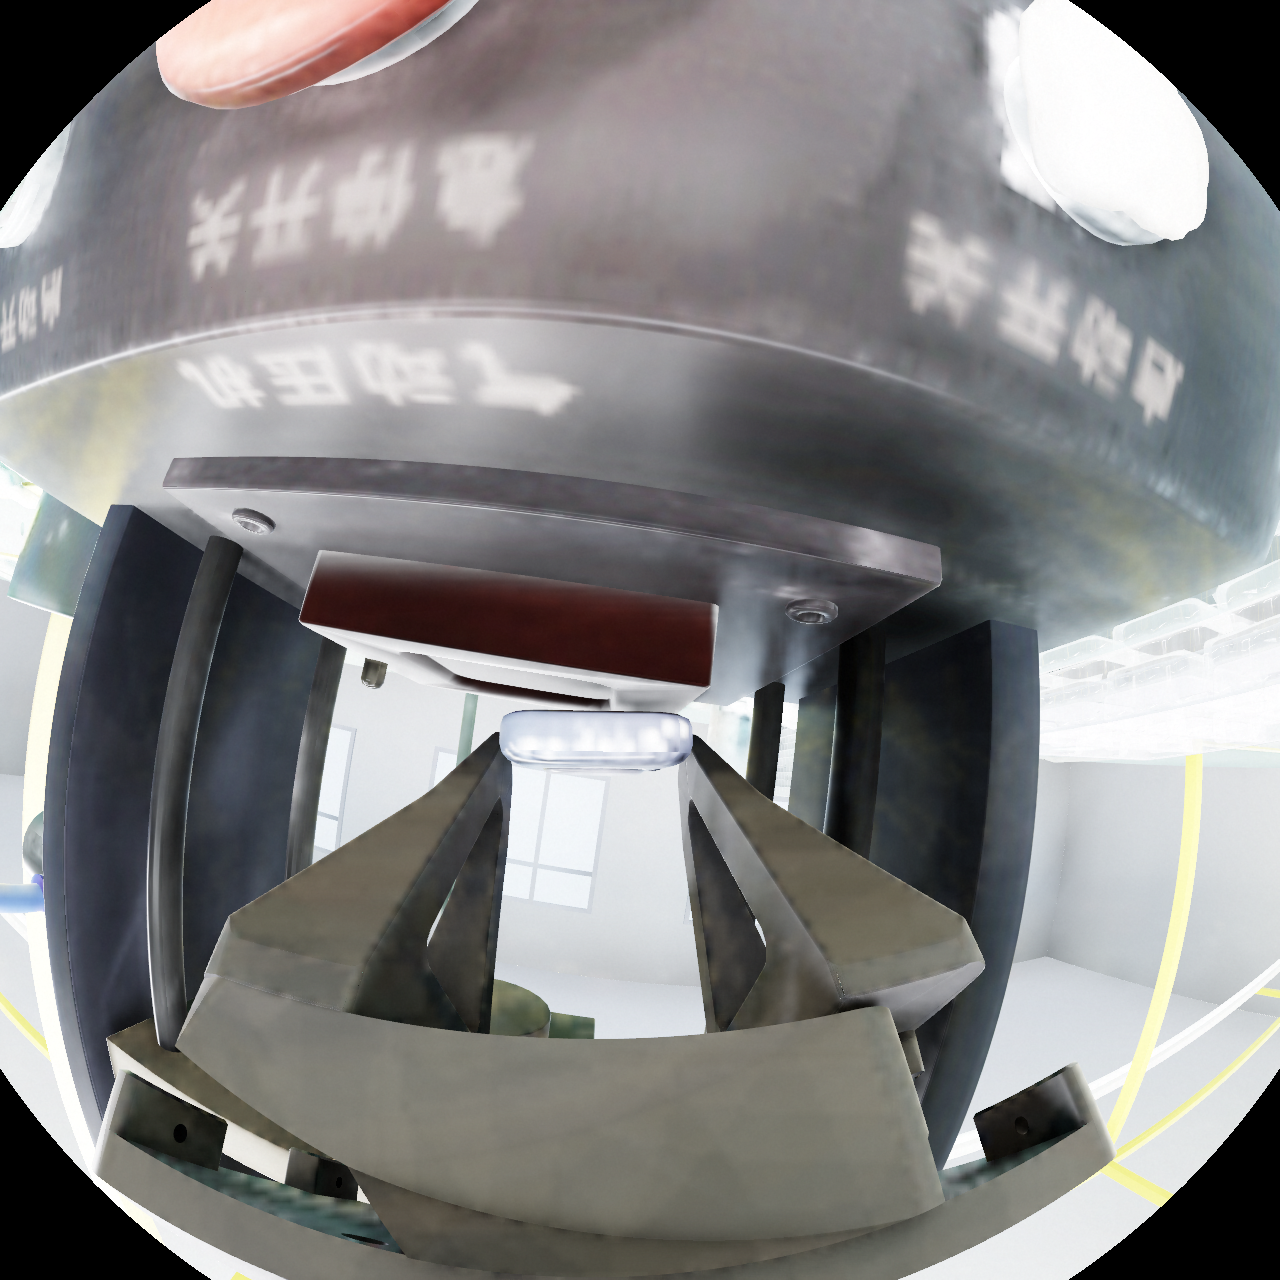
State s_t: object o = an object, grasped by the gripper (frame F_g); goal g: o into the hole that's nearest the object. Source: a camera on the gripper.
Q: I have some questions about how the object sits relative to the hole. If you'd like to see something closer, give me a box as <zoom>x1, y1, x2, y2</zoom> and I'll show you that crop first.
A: <zoom>300, 370, 970, 1040</zoom>
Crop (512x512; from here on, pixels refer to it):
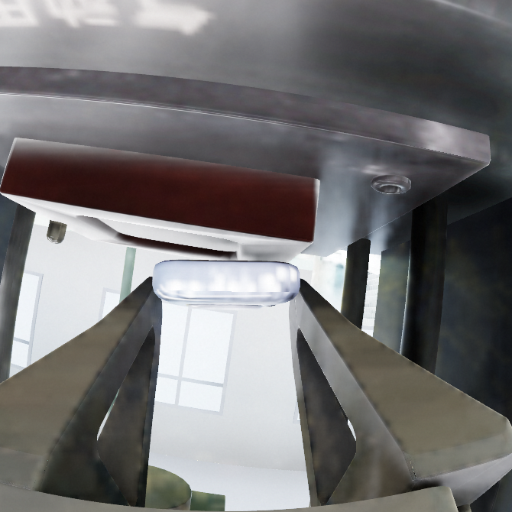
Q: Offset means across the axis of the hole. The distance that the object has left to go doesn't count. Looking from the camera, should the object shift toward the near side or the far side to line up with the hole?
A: Far side
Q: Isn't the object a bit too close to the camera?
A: Yes
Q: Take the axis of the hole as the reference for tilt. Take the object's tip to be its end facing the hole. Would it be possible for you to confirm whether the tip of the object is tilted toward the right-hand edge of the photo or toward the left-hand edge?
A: It is tilted toward the left-hand edge.
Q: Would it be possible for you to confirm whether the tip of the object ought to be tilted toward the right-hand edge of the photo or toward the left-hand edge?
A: It ought to be tilted toward the right-hand edge.
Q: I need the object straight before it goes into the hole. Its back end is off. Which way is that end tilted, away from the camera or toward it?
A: Toward the camera.
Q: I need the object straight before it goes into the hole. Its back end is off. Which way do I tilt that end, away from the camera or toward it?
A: Away from the camera.
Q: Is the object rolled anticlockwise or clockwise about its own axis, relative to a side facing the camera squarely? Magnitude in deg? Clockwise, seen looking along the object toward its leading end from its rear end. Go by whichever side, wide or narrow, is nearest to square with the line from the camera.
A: 1.7 degrees clockwise
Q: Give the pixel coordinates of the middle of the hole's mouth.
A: [166, 242]
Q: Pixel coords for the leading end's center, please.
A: [225, 270]
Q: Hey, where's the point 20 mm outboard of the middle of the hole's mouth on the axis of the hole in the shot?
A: [155, 304]
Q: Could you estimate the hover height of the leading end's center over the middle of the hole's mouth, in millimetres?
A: 6
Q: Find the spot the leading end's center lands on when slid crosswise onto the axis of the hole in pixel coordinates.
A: [162, 261]
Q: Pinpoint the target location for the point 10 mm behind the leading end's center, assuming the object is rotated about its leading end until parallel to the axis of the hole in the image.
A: [220, 303]
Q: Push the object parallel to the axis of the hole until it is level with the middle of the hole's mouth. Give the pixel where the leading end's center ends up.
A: [228, 249]
